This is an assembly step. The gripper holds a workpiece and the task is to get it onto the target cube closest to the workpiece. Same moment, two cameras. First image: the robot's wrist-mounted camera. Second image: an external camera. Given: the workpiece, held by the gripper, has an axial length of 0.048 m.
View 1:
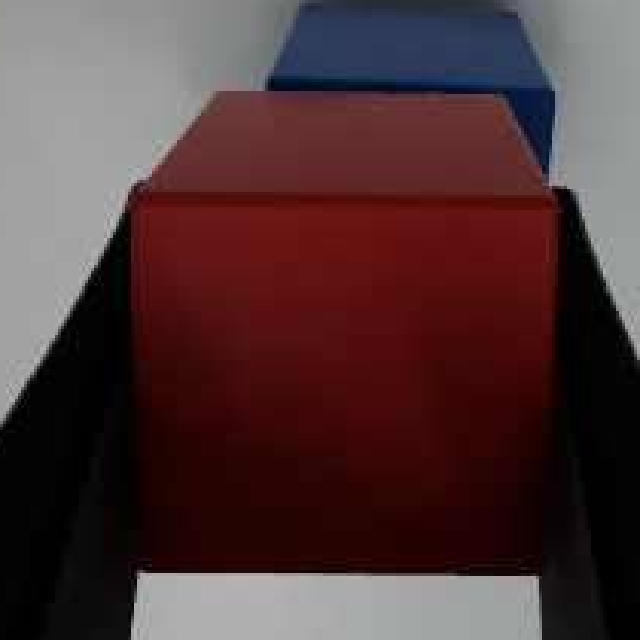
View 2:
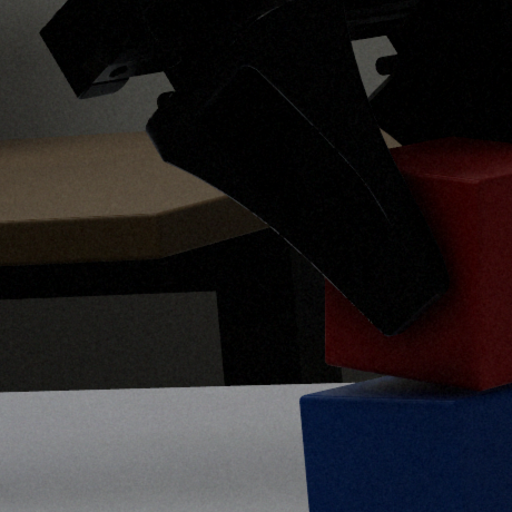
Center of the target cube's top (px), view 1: (404, 218)
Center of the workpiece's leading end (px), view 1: (358, 225)
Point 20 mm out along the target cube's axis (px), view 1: (404, 285)
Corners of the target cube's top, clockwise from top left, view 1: (263, 77), (558, 91), (534, 349), (260, 336)
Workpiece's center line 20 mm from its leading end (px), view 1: (353, 279)
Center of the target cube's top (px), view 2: (443, 381)
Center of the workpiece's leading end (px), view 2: (465, 361)
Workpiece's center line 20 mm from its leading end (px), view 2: (465, 277)
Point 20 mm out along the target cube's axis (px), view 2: (436, 296)
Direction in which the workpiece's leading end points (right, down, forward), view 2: [0.01, 0.98, 0.20]
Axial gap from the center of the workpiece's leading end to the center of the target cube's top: 3.5 mm
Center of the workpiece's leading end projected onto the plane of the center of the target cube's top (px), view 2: (466, 376)
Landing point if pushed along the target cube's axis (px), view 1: (359, 214)
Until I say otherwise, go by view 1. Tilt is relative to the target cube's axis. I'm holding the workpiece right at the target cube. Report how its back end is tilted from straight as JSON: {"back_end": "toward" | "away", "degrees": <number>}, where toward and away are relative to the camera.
{"back_end": "toward", "degrees": 7}
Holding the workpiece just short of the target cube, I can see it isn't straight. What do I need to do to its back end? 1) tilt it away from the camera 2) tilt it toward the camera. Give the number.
1
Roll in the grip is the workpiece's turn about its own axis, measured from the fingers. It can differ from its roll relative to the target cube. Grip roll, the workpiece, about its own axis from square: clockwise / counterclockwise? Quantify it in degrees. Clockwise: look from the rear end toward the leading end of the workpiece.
1° counterclockwise
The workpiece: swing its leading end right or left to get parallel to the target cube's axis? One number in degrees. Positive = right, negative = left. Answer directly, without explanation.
1
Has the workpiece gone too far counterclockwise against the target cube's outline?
Yes
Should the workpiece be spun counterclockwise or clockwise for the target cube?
Clockwise
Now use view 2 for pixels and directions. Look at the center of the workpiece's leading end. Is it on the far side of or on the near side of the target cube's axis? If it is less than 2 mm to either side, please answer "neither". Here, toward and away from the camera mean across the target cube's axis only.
Far side
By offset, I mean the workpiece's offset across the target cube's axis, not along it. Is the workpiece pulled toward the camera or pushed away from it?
pushed
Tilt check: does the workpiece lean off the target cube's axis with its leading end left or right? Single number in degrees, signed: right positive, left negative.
-5
